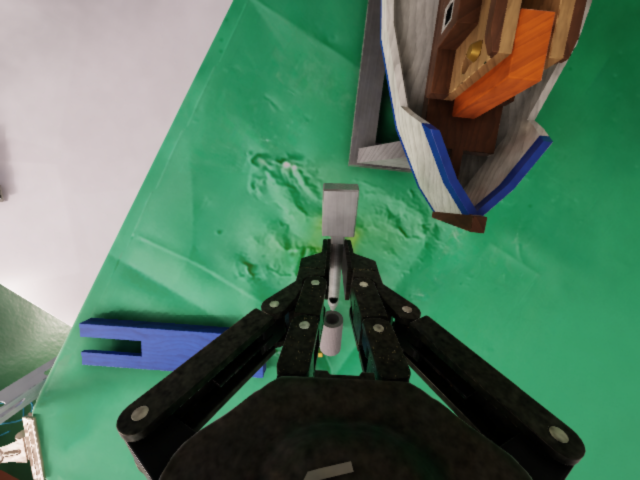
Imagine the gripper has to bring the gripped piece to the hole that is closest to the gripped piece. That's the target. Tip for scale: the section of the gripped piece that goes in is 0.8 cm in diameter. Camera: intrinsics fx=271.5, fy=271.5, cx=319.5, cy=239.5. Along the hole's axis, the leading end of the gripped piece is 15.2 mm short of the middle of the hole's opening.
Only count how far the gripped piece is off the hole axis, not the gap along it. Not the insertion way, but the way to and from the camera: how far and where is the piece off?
4 mm too close to the camera

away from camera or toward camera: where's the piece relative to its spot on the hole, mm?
toward camera, 4 mm

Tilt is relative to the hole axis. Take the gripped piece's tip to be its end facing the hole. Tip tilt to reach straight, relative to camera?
4° toward the camera.

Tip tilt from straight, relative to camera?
4° away from the camera.

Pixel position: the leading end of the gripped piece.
[332, 309]

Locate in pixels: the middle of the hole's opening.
[332, 318]

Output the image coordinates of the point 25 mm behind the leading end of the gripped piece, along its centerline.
[334, 285]

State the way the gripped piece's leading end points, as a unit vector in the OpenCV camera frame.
[-0.02, 0.81, 0.59]

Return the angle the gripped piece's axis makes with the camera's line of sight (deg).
40

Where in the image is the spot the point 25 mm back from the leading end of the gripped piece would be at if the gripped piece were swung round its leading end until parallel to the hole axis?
[334, 283]

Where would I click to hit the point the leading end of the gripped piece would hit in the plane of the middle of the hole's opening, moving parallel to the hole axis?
[331, 323]

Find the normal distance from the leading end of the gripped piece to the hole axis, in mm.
4
